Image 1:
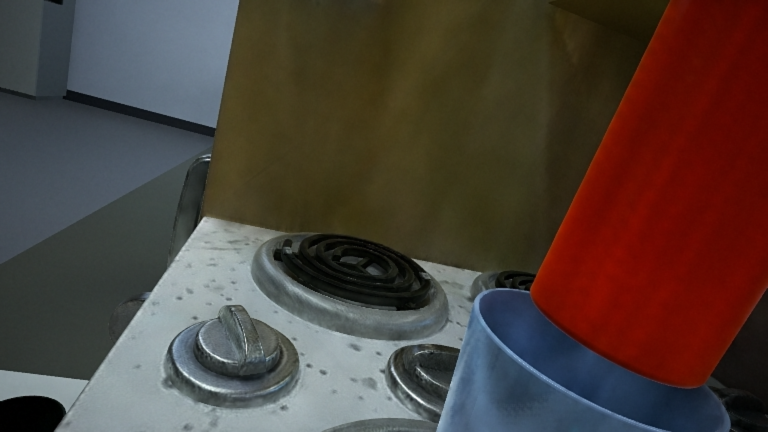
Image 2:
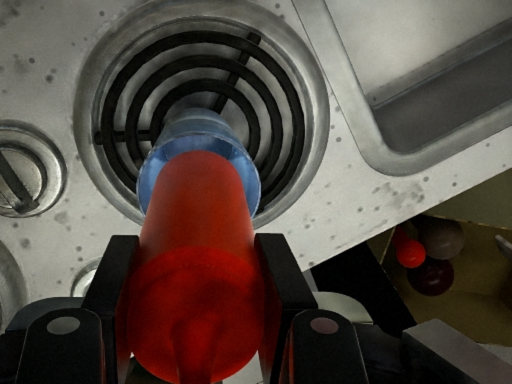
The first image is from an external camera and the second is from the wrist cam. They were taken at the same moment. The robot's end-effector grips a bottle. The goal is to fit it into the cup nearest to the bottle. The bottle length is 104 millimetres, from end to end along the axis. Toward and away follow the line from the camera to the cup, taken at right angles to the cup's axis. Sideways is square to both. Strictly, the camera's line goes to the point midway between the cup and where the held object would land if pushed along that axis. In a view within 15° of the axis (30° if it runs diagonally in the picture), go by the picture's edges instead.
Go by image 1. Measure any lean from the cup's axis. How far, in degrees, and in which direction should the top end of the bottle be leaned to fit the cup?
4° to the left

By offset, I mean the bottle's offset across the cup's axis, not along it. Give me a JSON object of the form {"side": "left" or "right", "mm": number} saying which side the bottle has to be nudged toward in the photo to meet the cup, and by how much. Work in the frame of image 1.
{"side": "left", "mm": 1.9}

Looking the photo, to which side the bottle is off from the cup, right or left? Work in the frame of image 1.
Right
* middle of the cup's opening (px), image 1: (588, 347)
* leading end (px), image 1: (607, 333)
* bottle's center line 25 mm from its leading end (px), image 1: (670, 220)
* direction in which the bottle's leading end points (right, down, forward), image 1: [-0.34, 0.91, 0.24]
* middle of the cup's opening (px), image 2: (199, 192)
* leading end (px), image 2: (199, 191)
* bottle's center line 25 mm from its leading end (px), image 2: (198, 217)
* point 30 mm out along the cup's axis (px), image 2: (200, 228)
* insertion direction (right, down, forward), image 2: [-0.11, -0.41, 0.91]
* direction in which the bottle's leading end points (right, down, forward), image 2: [-0.10, -0.34, 0.93]
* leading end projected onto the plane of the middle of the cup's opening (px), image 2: (199, 187)
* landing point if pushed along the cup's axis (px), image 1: (599, 351)

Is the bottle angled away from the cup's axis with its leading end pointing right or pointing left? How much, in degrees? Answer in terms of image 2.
1 degree right
